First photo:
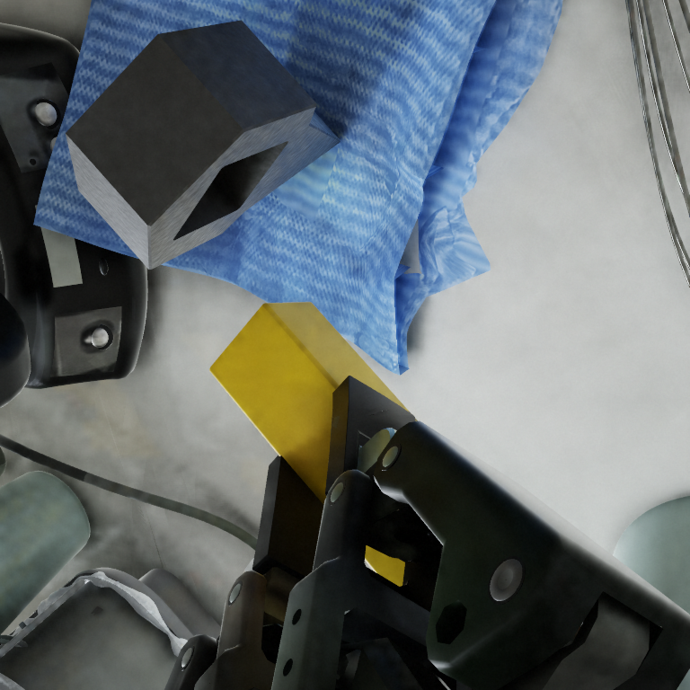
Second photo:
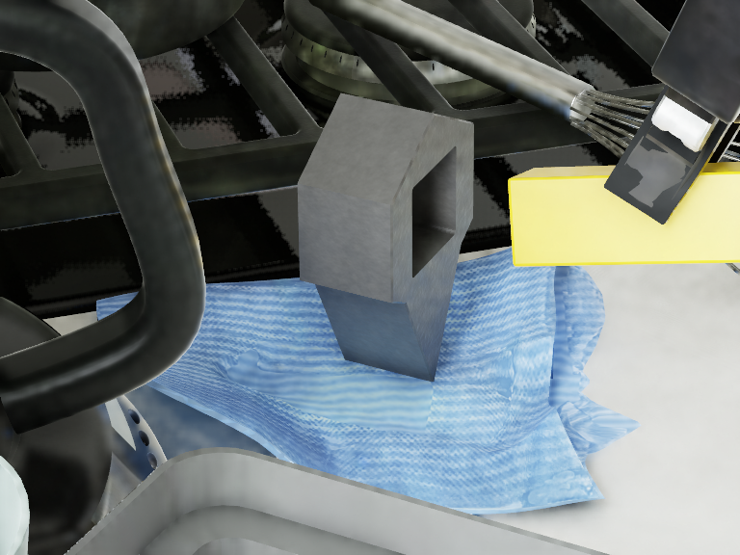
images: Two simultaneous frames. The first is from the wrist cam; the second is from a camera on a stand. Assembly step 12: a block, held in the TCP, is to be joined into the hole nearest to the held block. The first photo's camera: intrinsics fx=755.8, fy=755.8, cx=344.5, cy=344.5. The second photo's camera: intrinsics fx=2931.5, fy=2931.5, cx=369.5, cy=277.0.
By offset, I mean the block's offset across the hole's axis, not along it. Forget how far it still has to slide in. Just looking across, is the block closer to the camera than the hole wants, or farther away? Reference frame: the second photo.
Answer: closer
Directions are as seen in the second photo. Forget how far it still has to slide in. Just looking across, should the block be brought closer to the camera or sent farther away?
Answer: farther away
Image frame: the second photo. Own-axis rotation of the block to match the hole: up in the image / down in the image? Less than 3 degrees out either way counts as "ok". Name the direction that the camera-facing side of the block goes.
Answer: down
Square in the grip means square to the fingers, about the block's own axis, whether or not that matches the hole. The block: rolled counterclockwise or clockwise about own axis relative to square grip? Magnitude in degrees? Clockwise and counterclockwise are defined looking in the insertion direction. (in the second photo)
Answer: 6 degrees clockwise
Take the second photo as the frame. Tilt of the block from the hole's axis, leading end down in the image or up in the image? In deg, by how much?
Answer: 14 degrees down
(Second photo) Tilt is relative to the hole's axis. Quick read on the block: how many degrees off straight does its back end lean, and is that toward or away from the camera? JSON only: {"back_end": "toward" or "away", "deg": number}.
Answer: {"back_end": "away", "deg": 2}
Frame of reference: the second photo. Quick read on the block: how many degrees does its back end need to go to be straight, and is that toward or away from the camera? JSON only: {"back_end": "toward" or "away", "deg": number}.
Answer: {"back_end": "toward", "deg": 2}
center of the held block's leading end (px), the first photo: (260, 333)
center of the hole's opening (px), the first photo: (231, 190)
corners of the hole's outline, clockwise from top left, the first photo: (222, 167), (290, 139), (239, 209), (171, 241)
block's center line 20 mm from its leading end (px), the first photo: (304, 384)
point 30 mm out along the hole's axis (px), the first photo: (300, 267)
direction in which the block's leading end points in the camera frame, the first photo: [-0.64, -0.72, 0.26]
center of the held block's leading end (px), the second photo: (522, 216)
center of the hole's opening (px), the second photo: (434, 211)
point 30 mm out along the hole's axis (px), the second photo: (521, 232)
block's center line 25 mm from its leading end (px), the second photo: (602, 214)
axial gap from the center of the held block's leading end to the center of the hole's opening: 37 mm
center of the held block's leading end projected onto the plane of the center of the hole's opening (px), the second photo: (413, 191)
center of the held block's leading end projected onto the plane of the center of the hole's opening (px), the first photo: (175, 238)
